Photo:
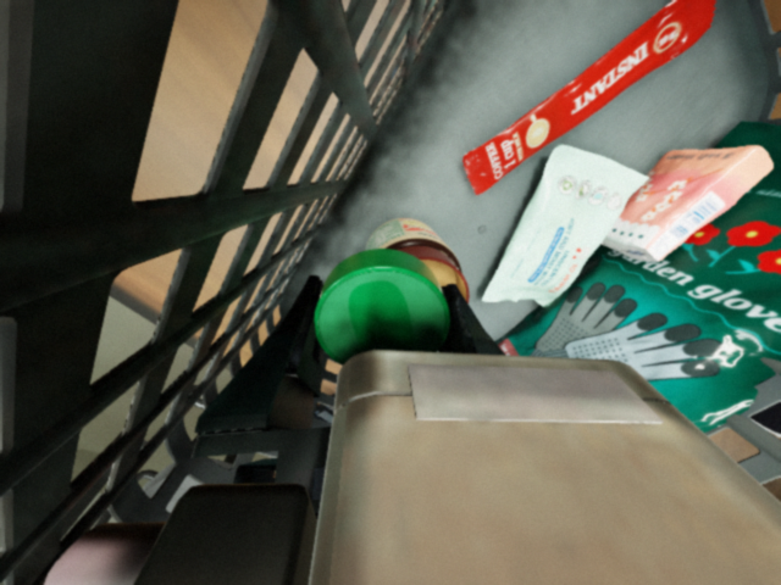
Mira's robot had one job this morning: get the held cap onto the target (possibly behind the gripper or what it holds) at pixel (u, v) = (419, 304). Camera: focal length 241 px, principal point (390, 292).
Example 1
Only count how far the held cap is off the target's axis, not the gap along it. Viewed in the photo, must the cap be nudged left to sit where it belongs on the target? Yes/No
No
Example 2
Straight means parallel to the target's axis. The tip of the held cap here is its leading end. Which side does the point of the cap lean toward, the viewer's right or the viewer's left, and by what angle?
The viewer's right, 2°
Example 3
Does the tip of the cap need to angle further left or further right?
Further left
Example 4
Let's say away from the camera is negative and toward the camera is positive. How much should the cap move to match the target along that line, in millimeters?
-6.6 mm
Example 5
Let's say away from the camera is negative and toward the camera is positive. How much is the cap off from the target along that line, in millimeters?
+6.6 mm
